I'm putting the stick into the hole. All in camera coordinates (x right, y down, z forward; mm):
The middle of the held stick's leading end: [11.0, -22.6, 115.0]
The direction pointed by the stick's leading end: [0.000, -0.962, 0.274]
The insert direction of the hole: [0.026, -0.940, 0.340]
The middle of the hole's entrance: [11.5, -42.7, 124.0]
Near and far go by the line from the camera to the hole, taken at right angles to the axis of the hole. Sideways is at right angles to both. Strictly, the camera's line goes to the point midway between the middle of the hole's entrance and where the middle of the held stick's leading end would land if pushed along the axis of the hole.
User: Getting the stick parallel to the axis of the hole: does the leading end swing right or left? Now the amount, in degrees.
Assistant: Right, 1°
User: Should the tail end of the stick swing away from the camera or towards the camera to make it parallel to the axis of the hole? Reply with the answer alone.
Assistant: Towards
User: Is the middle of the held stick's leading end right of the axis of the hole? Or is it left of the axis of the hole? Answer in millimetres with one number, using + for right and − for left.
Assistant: 0.2
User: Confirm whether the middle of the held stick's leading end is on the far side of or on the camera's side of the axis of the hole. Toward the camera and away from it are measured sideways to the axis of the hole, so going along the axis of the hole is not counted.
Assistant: Camera's side
